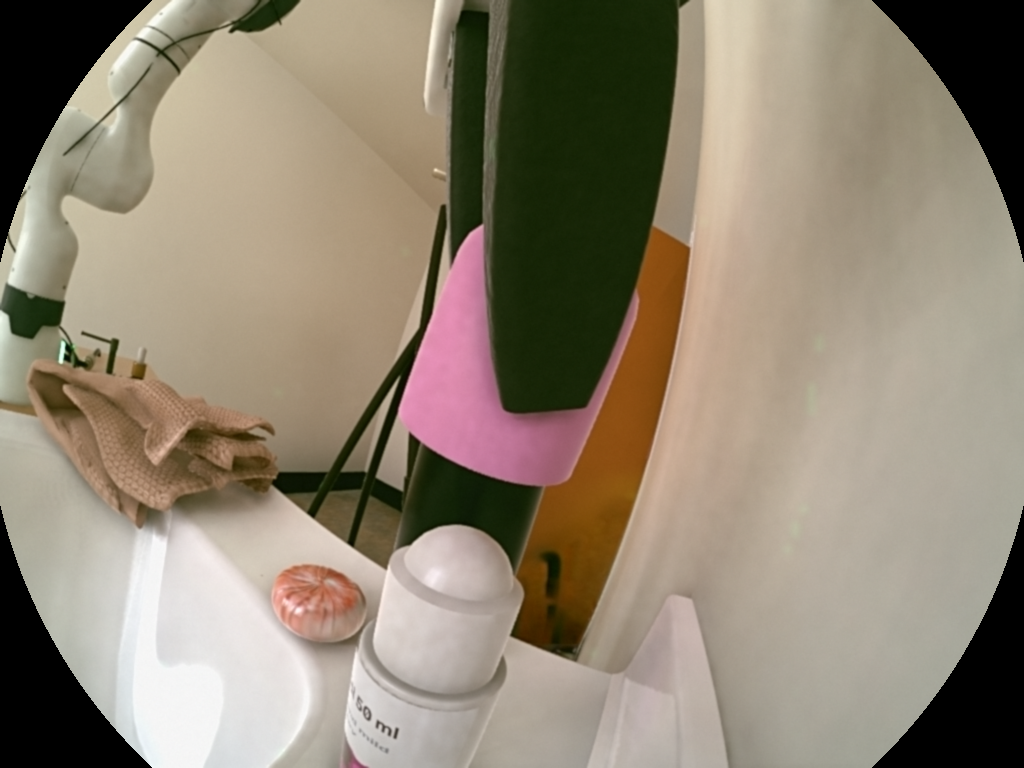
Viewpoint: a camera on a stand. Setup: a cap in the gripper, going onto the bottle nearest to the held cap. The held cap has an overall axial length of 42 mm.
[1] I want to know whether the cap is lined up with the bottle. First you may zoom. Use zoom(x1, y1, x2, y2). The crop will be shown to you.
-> zoom(340, 290, 640, 590)
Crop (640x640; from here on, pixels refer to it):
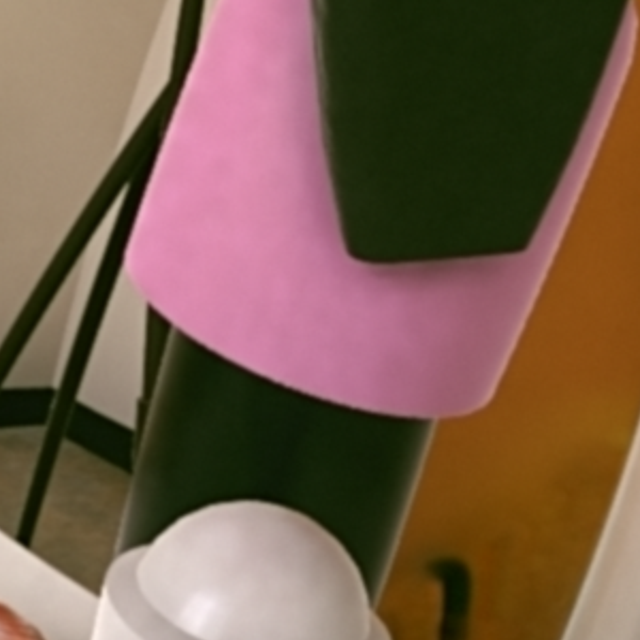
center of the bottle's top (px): (278, 514)
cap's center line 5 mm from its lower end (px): (331, 268)
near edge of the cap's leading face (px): (282, 385)
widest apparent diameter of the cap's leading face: 393 px
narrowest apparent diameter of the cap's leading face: 123 px
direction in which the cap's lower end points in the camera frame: [-0.37, 0.92, 0.14]
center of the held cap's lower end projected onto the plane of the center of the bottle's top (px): (255, 512)
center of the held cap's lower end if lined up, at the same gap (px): (335, 321)
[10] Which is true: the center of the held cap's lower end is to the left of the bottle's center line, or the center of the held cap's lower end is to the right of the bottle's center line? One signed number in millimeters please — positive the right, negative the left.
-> -2.2
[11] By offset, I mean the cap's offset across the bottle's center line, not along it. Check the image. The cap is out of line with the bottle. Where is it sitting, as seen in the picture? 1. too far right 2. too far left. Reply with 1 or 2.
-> 2
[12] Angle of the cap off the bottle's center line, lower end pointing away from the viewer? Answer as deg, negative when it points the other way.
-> +12
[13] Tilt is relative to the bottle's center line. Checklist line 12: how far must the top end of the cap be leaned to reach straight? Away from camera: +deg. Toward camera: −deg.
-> 12°
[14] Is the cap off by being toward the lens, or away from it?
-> Toward the lens, 1.4 mm.
